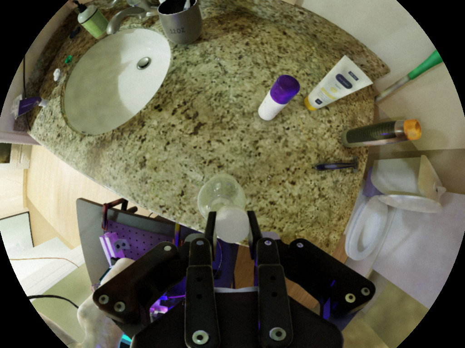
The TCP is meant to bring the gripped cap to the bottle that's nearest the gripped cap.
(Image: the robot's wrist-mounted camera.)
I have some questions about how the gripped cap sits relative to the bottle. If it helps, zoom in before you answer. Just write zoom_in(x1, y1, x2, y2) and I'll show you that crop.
zoom_in(190, 170, 290, 270)
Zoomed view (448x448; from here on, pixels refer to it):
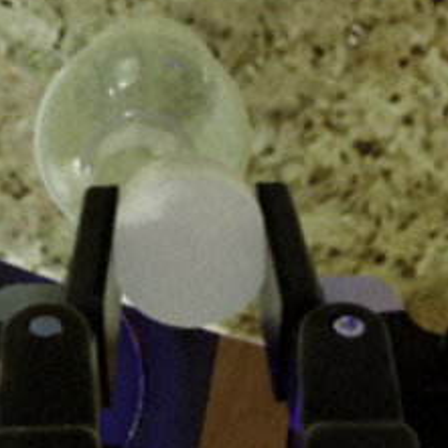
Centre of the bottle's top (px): (138,187)
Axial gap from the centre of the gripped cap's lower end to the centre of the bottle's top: 17.9 mm
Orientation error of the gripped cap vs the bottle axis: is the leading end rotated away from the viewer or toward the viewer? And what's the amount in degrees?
Away, 2°
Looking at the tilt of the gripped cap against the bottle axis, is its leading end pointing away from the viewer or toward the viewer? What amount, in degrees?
Away, 2°
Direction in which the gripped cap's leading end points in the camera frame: [-0.05, -0.02, 1.00]
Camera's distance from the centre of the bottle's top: 15.8 cm
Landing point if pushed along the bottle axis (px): (183,198)
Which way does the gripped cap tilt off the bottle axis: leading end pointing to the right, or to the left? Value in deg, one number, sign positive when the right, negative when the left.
0
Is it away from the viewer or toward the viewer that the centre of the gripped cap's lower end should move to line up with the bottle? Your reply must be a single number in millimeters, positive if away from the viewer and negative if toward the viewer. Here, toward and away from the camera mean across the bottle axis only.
-2.4
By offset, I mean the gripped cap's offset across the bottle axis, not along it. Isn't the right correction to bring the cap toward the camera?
Yes
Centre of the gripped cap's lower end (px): (186,224)
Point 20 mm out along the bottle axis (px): (135,216)
